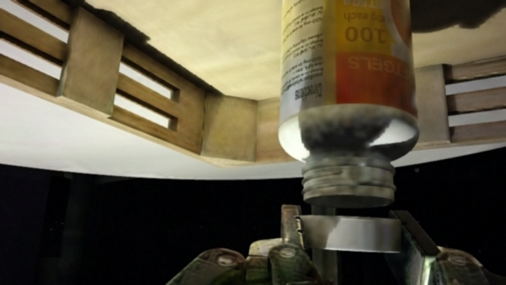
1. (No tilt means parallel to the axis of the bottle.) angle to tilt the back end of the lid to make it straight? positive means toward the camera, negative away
+4°
